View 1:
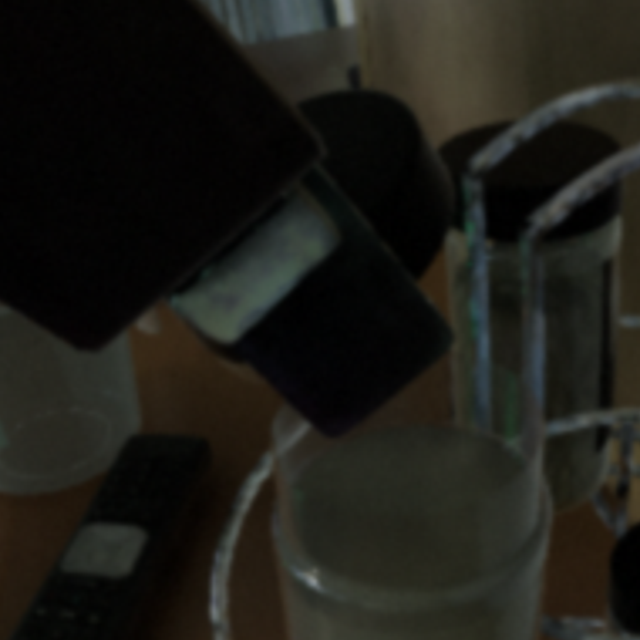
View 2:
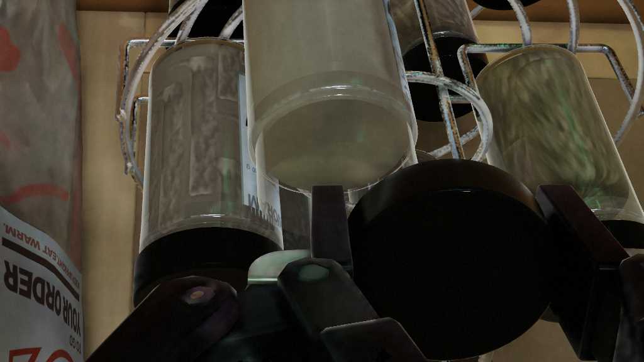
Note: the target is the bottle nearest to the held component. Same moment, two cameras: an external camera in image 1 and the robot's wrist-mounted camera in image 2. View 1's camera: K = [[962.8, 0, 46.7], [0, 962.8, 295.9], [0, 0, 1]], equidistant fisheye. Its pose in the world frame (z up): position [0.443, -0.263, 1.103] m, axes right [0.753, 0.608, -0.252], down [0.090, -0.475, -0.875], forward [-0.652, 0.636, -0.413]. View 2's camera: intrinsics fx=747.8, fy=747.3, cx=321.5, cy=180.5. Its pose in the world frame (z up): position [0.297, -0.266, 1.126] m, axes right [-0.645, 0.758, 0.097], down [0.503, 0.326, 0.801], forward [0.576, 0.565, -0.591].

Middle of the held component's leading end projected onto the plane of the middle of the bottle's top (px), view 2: (416, 130)
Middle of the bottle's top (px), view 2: (334, 149)
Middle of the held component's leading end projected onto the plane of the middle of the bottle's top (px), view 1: (341, 433)
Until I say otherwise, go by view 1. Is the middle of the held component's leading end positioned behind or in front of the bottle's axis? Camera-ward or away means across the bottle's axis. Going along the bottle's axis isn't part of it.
Behind
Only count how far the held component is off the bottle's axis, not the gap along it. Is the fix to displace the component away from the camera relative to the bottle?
No
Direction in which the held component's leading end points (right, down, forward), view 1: [0.61, 0.67, 0.43]
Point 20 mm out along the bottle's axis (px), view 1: (402, 387)
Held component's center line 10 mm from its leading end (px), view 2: (449, 275)
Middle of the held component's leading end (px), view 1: (316, 247)
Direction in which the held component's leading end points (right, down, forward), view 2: [0.00, -0.51, 0.86]
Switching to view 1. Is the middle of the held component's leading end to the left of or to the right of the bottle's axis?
Left
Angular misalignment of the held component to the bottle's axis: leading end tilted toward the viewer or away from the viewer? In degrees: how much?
12° away
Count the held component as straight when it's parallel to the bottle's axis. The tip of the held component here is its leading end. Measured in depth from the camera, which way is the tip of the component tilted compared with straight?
Away from the camera
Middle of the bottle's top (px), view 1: (410, 498)
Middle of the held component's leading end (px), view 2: (443, 247)
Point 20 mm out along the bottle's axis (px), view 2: (343, 215)
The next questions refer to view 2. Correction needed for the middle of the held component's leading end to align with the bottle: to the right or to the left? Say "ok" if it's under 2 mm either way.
Left
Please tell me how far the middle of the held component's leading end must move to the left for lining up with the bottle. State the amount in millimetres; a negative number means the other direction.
21
